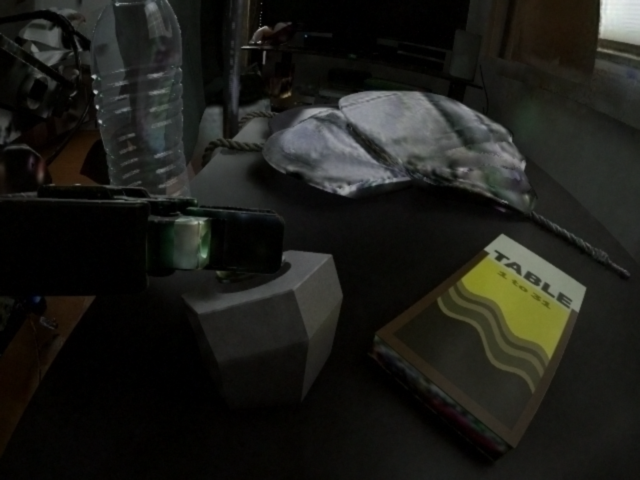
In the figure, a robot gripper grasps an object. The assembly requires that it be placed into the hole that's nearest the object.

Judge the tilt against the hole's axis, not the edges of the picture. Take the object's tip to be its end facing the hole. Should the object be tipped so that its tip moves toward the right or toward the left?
Its tip should move toward the right.
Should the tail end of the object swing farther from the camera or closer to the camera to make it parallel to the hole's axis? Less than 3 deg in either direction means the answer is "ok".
ok
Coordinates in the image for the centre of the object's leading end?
[250, 270]
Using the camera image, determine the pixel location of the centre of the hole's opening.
[252, 276]
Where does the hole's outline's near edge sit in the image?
[256, 287]
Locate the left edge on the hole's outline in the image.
[214, 288]
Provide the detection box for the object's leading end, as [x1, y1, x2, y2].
[216, 258, 286, 284]
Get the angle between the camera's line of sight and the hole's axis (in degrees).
75 deg
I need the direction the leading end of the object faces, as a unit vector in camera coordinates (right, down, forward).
[0.23, 0.95, 0.20]
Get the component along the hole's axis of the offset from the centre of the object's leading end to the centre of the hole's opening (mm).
1.8 mm
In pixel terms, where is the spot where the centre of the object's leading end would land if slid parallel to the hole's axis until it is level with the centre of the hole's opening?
[252, 274]
